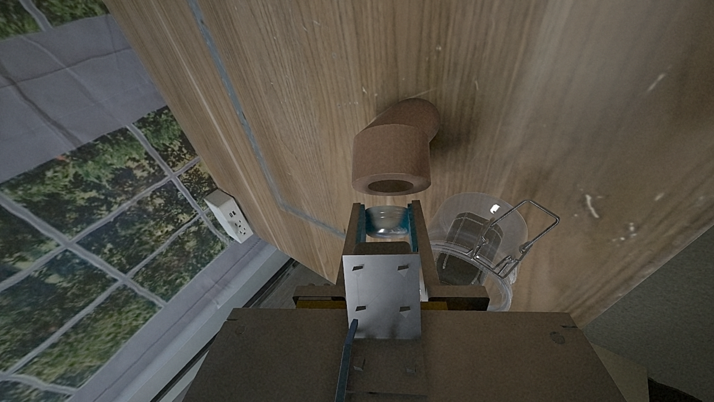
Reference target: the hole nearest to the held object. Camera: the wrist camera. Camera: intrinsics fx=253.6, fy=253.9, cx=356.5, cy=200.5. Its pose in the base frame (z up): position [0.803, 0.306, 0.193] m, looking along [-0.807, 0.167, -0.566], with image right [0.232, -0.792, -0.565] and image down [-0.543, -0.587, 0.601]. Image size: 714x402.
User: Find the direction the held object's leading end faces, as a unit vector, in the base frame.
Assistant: [0.32, 0.60, -0.73]
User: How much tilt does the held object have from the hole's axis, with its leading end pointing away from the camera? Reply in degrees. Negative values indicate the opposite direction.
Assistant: +2
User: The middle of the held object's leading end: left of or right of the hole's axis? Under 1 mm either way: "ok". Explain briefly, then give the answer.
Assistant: Leading end at (386,210), hole at (390,186)
Gap along the axis ≈ 18.3 mm
Pushed straight in, it lands at (386,188)
Its miss has a component of 3.9 px left
Scale that way ≈ 1.29 px/mm
Offset = 3.9 / 1.29 = 3.0 mm
So: left
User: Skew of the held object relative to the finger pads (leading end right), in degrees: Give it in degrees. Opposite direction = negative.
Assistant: +1
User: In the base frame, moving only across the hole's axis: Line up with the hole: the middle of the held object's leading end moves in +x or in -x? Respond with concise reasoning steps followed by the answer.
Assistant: Move right ≈ 3.0 mm, along [0.34, -0.80, -0.50]
Move away from the camera ≈ -3.5 mm, along [-0.87, -0.07, -0.48]
x: 3.0 × 0.34 + -3.5 × -0.87 = 4.1 mm
So: +x
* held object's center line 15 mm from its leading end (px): (387,230)
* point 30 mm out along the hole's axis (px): (390,225)
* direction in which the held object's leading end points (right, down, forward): [0.01, -0.97, 0.26]
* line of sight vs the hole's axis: 74°
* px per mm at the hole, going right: 1.3
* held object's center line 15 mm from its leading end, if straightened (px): (387,230)
